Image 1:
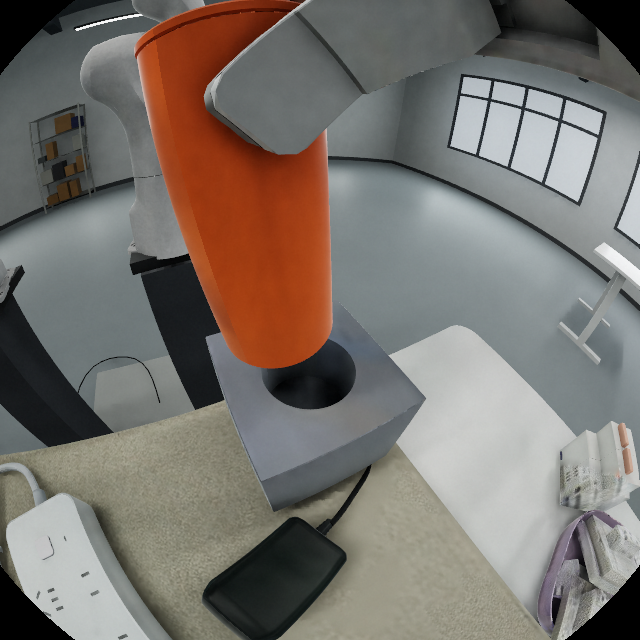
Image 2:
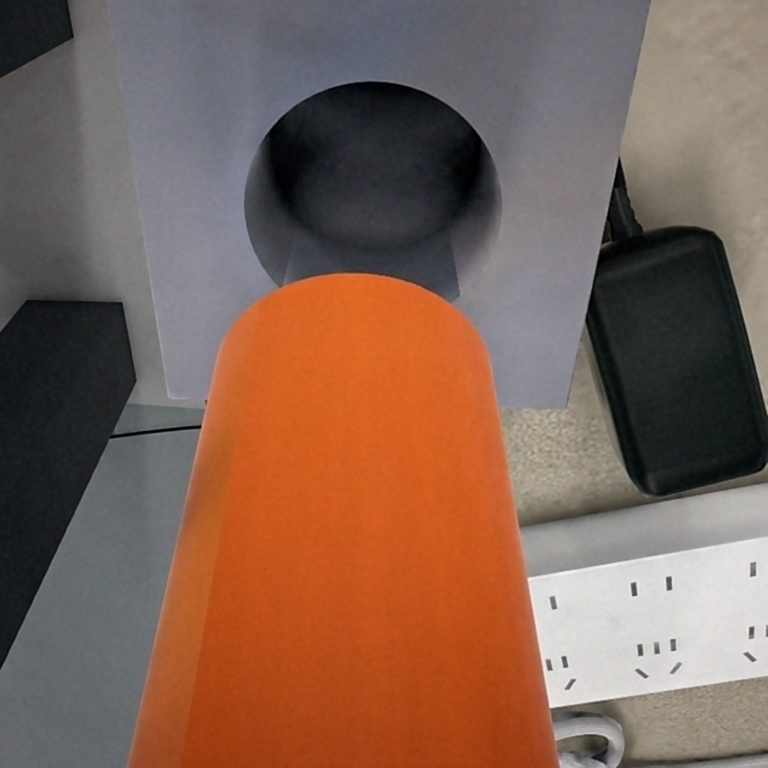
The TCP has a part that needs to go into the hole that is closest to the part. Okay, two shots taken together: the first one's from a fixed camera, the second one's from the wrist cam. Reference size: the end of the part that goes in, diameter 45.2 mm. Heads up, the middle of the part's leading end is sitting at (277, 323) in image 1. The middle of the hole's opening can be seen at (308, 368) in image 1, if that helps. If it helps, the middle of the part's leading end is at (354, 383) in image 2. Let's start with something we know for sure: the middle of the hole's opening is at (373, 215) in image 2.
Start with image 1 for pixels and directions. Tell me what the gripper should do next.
Swing the part's tail end 8° right and 5° to the far side, pivoting on its leading end. Shift the part 15.0 mm right and 4.8 mm to the far side. Then guide it straight in.

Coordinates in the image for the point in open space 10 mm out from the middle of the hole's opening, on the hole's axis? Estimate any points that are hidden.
(309, 355)

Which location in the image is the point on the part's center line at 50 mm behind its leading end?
(254, 210)

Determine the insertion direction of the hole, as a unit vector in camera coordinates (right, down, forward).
[-0.09, 0.75, 0.66]

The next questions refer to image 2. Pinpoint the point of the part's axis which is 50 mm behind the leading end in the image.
(348, 672)

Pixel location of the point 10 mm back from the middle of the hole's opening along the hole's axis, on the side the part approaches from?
(372, 236)

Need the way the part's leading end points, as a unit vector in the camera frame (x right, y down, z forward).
[-0.01, -0.69, 0.73]

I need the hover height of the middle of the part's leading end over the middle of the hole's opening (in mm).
34.8 mm

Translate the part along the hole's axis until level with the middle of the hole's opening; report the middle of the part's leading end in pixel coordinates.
(358, 287)

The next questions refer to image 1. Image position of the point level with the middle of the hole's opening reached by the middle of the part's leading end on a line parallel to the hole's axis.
(278, 374)
